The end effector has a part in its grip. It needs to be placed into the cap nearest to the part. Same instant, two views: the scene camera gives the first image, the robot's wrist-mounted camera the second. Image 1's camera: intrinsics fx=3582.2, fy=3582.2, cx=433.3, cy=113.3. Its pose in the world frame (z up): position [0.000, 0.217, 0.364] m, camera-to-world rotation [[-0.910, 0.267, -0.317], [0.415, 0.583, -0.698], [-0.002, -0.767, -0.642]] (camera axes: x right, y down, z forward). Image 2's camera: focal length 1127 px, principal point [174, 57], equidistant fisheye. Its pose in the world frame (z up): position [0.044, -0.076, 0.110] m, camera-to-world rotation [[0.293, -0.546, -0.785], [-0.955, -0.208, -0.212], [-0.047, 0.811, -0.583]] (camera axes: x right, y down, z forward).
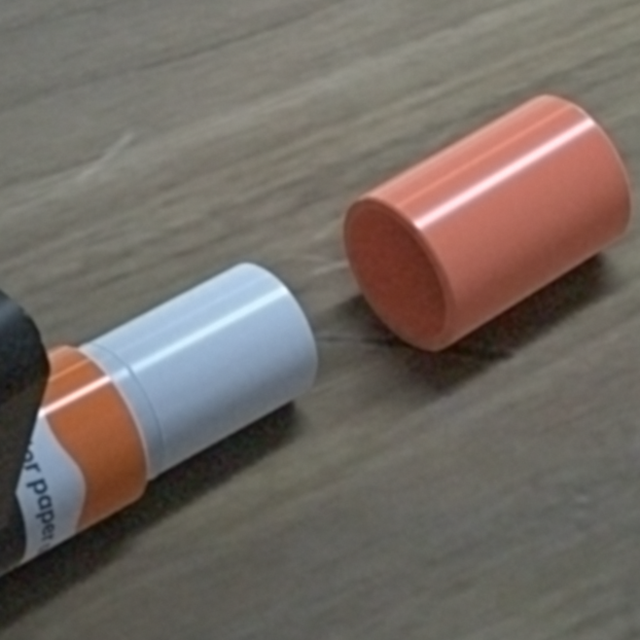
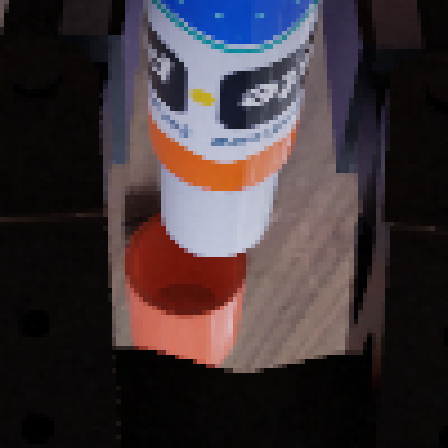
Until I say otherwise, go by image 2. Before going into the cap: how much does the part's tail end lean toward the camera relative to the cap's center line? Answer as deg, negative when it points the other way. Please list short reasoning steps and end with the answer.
If it were straight, the part would be seen about 28° from end-on
It's seen about 25° from end-on
Its tail end leans 28 - 25 = 3° toward the camera, so its leading end points away from the camera
Answer: 3

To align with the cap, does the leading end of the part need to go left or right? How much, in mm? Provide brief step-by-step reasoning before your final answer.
Leading end at [216, 208], cap at [186, 260]
Gap along the axis ≈ 19.4 mm
Pushed straight in, it lands at [212, 252]
Its miss has a component of 25.6 px right
Scale that way ≈ 4.95 px/mm
Offset = 25.6 / 4.95 = 5.2 mm
Answer: left, 5.2 mm

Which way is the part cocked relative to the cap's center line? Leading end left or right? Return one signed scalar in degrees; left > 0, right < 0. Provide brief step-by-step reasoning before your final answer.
Leading end at [216, 208]
50 mm back along its center line: [226, 67]
If it were straight, that would be at [227, 52]
The difference has a component of 0.1 px left
At about 6.67 px/mm, that's 0.1 / 6.67 = 0.0 mm
Its tail end leans asin(0.0 / 50) = 0° that way
Answer: 0

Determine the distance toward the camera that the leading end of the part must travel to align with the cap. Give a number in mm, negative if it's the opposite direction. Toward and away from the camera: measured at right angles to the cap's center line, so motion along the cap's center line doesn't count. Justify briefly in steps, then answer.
Image 2: leading end at [216, 208], cap at [186, 260]
Image 1: leading end at [272, 328], cap at [397, 274]
Let g be the gap along the axis, d the offset away from image 2's camera, and s the offset to the right in image 2
s ≈ 5.2 mm
In image 2 it looks 10.2 mm out along the axis: 0.43 g + 0.9 d - 0.02 s = 10.2
In image 1 it looks 19.4 mm out along the axis: 0.88 g + 0.37 d + 0.3 s = 19.4
Solving: g = 19.3 mm, d = 2.2 mm
Answer: 2.2
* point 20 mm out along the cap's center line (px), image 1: [291, 338]
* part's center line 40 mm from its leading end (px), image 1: [47, 449]
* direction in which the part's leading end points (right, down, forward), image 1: [0.75, -0.38, 0.54]
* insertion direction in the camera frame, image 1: [0.75, -0.43, 0.50]
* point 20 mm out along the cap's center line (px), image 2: [187, 215]
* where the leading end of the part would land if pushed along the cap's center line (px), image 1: [374, 267]

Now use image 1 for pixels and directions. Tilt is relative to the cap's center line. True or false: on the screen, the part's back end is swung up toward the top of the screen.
True

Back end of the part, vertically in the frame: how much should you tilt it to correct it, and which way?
2°, down

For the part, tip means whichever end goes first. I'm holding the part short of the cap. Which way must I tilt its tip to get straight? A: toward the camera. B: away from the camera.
A

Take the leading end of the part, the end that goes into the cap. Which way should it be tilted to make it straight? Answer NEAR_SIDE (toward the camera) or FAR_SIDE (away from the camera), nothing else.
NEAR_SIDE
